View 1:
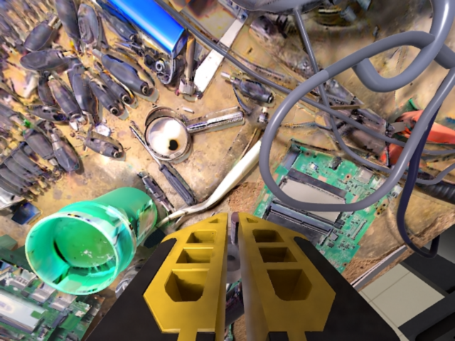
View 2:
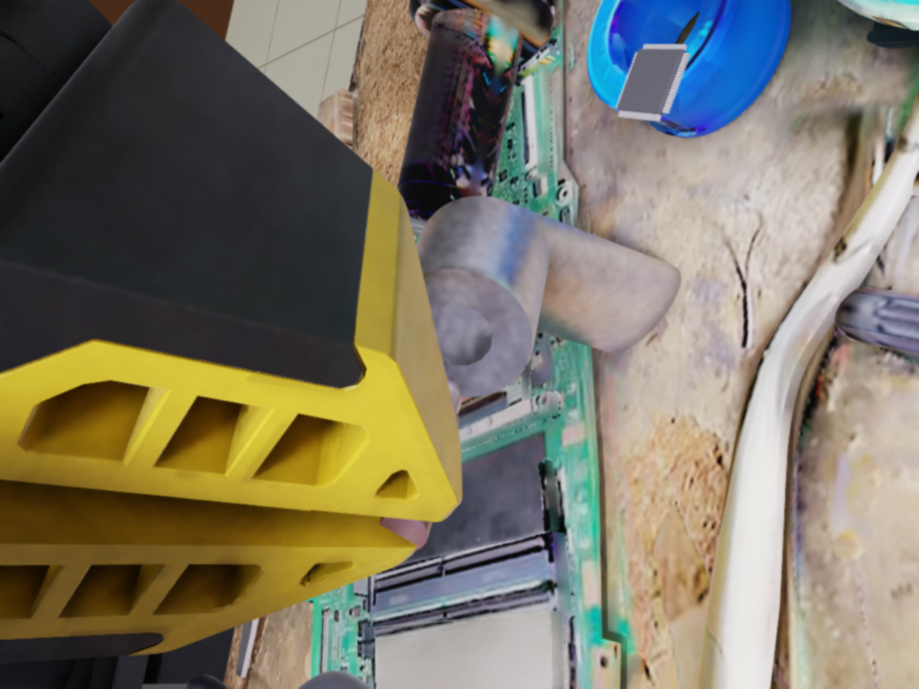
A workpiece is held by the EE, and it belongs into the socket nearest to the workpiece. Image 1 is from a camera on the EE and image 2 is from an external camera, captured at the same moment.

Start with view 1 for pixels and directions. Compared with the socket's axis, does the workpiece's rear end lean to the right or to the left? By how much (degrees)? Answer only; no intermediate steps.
Left, 1 deg
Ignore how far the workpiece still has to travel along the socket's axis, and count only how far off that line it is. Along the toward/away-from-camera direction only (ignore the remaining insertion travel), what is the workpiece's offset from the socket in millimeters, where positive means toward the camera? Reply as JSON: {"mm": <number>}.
{"mm": -3}
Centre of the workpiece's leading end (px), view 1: [235, 244]
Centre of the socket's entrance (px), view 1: [230, 251]
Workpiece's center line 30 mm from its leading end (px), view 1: [236, 222]
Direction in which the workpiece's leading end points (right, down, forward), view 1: [0.01, 0.74, 0.67]
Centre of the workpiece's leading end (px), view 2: [449, 379]
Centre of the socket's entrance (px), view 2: [457, 335]
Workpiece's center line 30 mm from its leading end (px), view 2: [412, 499]
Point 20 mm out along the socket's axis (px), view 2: [434, 405]
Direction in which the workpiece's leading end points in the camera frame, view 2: [0.16, -0.51, 0.84]
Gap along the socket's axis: 7 mm
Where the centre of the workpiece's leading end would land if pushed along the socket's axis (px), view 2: [456, 357]
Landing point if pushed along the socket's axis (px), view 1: [235, 248]
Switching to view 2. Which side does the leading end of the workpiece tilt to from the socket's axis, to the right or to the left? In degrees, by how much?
0 deg
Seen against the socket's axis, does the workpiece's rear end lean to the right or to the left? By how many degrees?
0 deg
